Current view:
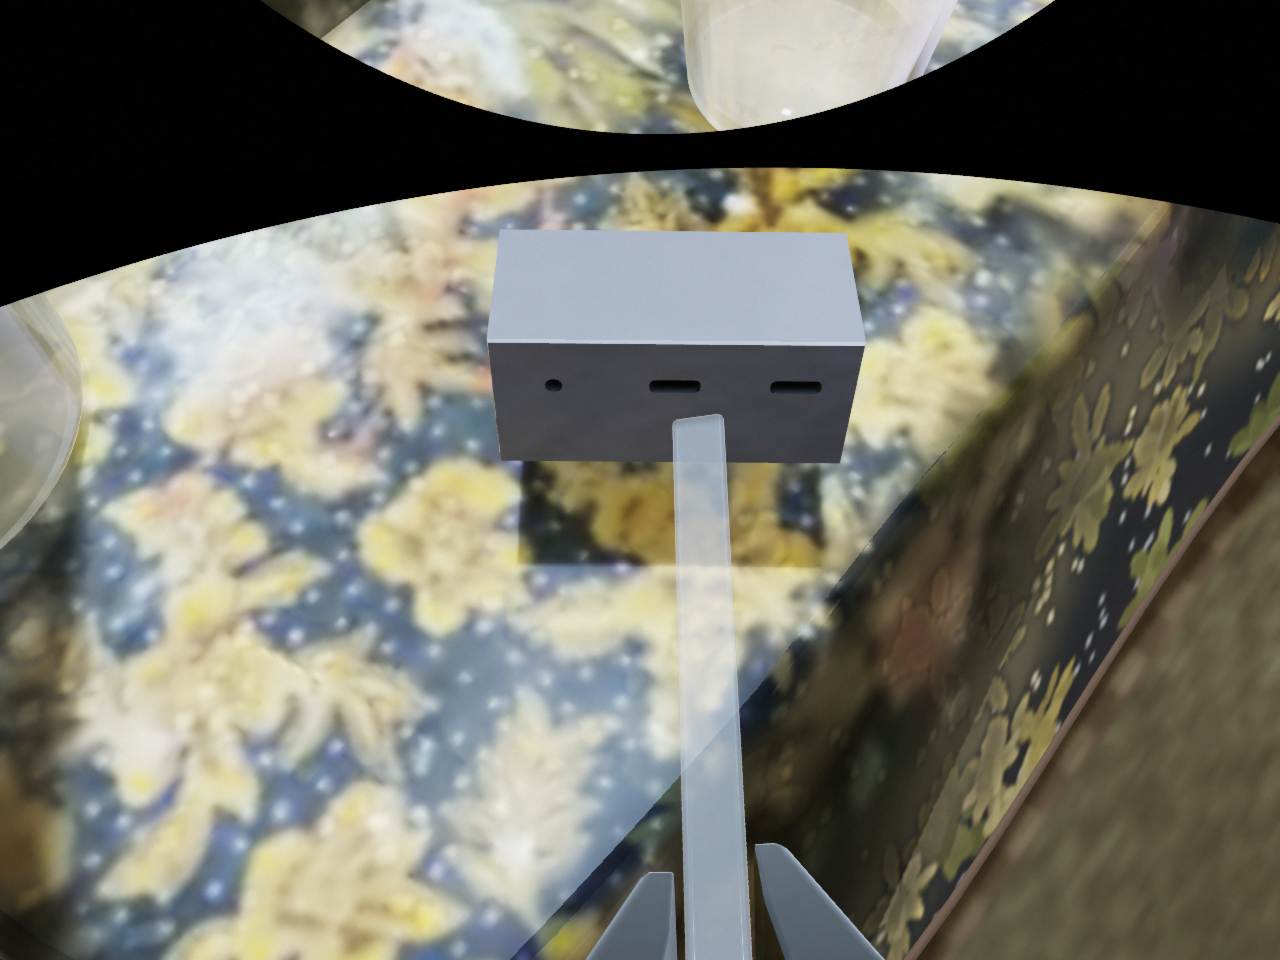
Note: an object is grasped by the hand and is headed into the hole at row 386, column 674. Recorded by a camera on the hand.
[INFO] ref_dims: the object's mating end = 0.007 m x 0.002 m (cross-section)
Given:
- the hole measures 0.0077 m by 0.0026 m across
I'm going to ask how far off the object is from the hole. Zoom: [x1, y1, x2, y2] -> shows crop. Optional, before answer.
[410, 180, 820, 590]
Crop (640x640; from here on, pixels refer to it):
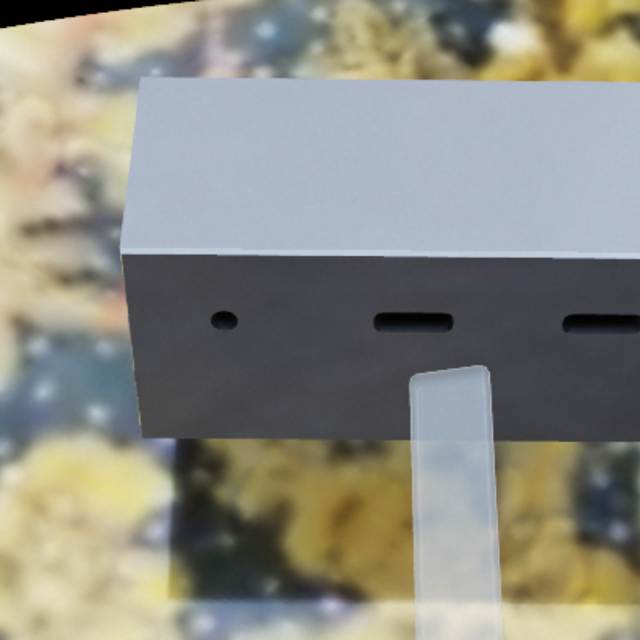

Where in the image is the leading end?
(449, 372)

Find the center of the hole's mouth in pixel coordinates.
(413, 322)

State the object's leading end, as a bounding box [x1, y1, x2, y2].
[409, 361, 489, 383]

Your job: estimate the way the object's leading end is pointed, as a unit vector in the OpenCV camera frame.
[-0.01, -0.85, 0.53]

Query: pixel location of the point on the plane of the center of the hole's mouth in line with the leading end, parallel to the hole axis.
(444, 259)

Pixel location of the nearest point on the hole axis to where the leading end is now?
(416, 435)

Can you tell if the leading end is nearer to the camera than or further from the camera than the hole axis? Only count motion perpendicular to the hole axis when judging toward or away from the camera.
Nearer

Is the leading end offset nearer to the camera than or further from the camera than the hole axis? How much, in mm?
Nearer, 8 mm

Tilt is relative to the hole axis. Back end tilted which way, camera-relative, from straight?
Away from the camera.

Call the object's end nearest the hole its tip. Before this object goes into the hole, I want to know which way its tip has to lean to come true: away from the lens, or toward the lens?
Away from the lens

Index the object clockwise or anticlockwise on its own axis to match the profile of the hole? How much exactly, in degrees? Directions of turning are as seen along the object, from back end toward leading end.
Clockwise, 14°
